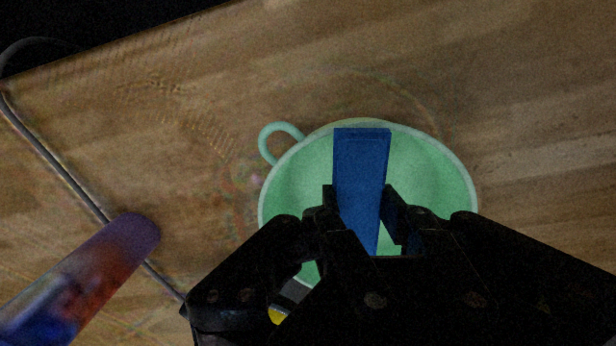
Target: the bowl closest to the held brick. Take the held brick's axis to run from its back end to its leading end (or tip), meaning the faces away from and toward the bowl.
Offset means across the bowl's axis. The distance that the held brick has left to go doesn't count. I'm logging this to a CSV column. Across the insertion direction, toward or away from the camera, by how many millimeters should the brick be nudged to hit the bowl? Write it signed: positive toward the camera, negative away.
-28
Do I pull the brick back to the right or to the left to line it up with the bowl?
right
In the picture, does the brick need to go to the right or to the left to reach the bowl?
It needs to go to the right.
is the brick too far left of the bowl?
yes
